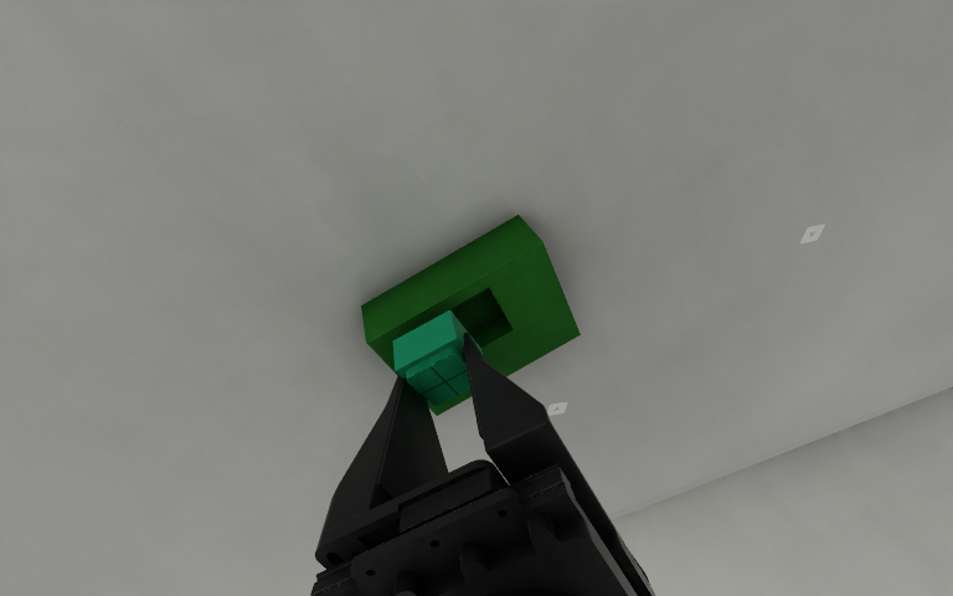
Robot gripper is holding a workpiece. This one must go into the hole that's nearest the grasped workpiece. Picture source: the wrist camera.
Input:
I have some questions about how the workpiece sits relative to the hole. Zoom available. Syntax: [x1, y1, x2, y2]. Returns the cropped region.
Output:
[260, 220, 530, 490]
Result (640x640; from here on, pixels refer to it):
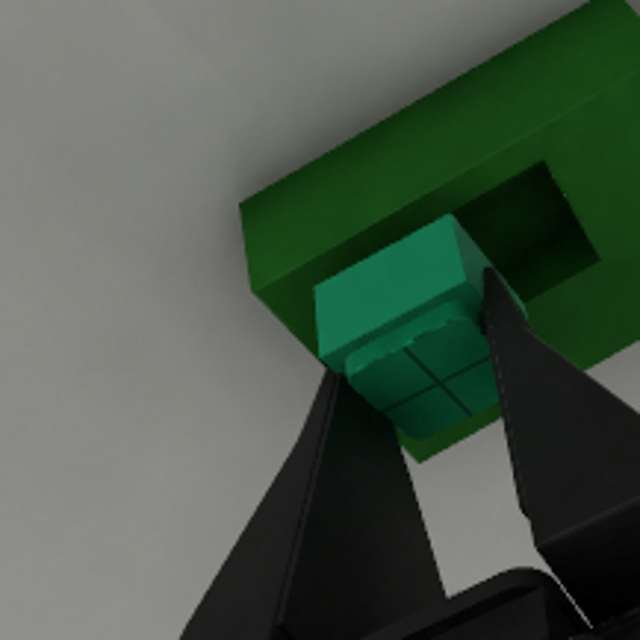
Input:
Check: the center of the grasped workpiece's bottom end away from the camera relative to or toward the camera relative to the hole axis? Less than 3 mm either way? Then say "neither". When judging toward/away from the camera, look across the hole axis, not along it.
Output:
toward
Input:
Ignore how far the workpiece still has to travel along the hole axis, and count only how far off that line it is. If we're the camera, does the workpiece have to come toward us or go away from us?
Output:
away from us
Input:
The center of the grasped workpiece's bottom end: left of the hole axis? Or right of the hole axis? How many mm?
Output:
left, 20.0 mm
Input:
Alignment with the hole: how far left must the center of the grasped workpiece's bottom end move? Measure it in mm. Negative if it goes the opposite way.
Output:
-20.0
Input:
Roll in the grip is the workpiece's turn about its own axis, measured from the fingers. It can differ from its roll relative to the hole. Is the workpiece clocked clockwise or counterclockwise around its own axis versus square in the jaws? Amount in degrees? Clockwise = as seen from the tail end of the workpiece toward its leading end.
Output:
counterclockwise, 1 deg
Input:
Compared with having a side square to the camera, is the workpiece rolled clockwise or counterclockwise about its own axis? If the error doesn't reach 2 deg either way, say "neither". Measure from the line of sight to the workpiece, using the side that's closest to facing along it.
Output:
counterclockwise
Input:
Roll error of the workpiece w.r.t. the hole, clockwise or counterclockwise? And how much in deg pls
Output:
counterclockwise, 3 deg
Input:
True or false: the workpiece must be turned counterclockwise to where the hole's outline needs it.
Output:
False
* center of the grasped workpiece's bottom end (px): x=422, y=294
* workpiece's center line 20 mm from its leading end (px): x=436, y=367
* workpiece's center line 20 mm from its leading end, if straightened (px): x=445, y=361
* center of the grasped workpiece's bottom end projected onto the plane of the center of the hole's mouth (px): x=411, y=261
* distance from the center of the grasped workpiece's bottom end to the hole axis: 21.4 mm
